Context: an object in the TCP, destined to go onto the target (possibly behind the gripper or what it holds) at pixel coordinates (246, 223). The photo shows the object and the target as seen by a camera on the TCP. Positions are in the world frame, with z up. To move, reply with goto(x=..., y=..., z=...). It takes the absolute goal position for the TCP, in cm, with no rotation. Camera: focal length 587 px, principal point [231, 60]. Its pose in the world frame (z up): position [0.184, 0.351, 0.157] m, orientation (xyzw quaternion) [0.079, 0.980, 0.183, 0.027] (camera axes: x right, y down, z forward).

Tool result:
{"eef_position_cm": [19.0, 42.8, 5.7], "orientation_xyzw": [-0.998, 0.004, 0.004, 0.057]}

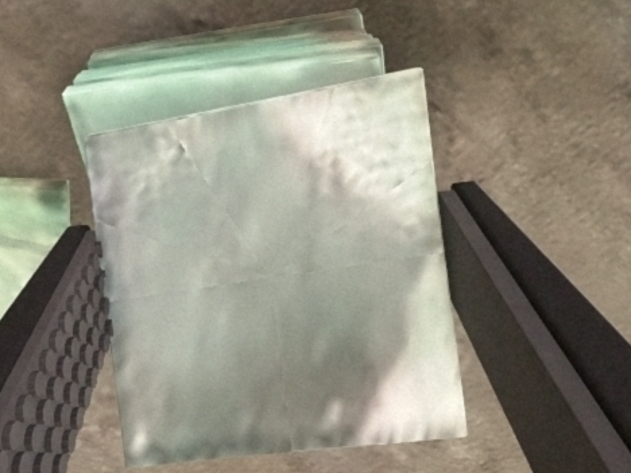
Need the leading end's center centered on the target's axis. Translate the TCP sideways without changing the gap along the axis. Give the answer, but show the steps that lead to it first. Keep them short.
Now at [19.0, 42.8, 5.7]
Move by [0.5, -0.1, 0.0]
x: 19.0 + 0.5 = 19.5
y: 42.8 - 0.1 = 42.7
z: 5.7 + 0.0 = 5.7
=> goto(x=19.5, y=42.7, z=5.7)
